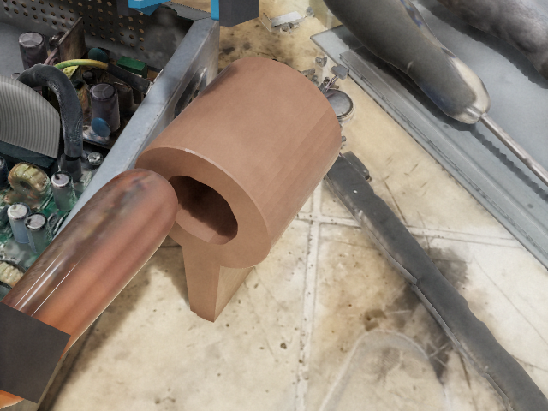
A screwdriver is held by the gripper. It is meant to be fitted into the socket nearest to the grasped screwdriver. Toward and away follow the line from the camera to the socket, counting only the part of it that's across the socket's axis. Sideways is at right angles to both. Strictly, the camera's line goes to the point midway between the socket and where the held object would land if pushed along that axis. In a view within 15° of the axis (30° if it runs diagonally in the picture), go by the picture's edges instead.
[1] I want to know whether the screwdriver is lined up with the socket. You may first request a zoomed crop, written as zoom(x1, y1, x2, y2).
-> zoom(0, 0, 330, 330)
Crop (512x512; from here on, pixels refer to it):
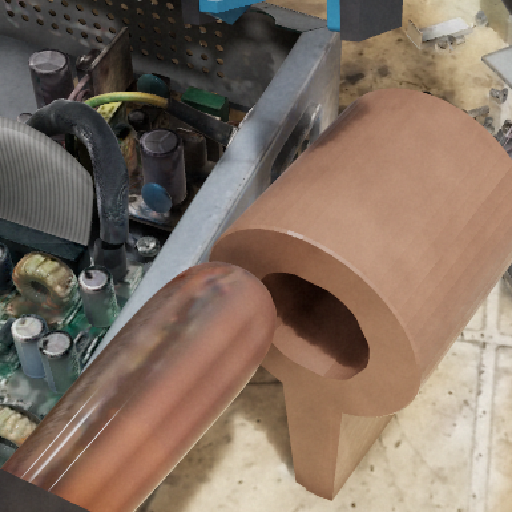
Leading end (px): (247, 287)
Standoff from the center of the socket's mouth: 6 mm
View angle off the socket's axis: 58.2°
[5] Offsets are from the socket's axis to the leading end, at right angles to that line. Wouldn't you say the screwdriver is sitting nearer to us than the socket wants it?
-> Yes
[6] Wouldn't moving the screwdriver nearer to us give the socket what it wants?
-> No
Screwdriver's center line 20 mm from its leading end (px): (184, 358)
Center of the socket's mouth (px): (309, 328)
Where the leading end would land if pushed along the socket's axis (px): (265, 268)
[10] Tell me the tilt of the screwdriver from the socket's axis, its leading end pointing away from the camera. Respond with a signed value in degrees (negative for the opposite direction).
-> -0.3
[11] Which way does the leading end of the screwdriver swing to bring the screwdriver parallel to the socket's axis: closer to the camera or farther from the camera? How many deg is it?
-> 0.3° farther
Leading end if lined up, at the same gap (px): (293, 348)
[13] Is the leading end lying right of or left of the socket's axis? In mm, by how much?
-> 14 mm left
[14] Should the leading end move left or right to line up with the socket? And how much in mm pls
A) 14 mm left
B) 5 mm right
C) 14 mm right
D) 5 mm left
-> C
